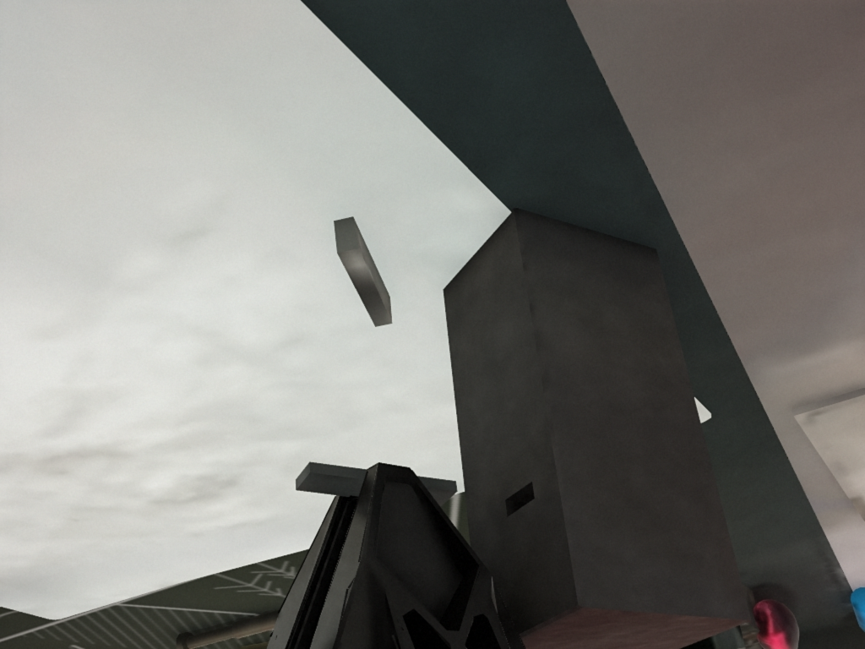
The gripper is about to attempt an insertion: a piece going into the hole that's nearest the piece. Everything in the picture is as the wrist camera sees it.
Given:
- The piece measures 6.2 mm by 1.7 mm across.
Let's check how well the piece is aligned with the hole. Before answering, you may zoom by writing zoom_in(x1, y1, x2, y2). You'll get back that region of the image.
zoom_in(270, 290, 590, 610)
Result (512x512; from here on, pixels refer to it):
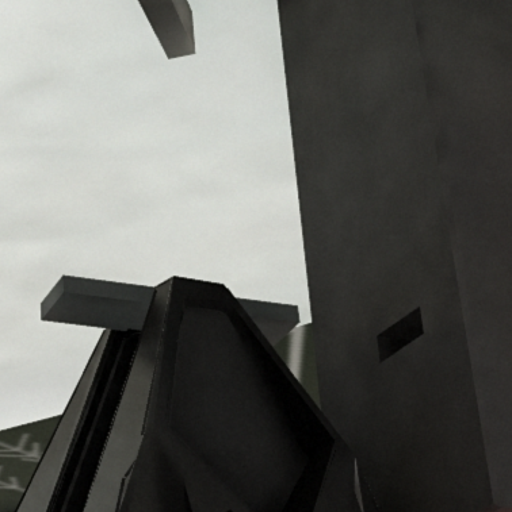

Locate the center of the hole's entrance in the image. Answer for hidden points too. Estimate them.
(399, 334)

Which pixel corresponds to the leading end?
(285, 327)

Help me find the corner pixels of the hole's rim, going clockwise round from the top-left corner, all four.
(376, 335), (419, 305), (423, 333), (380, 363)

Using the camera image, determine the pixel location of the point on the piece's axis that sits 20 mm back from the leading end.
(86, 303)

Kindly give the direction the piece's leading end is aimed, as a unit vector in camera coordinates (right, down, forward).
[0.87, 0.18, 0.46]

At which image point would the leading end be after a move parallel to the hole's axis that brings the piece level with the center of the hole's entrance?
(338, 334)

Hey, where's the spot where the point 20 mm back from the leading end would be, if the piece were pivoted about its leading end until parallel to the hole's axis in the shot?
(85, 301)

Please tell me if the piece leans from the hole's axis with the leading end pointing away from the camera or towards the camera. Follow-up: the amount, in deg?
Away, 1 degree

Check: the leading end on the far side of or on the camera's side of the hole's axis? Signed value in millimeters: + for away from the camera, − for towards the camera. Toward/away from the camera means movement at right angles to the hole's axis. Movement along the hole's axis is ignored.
10

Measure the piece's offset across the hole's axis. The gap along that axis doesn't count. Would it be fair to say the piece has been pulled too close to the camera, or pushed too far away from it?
pushed
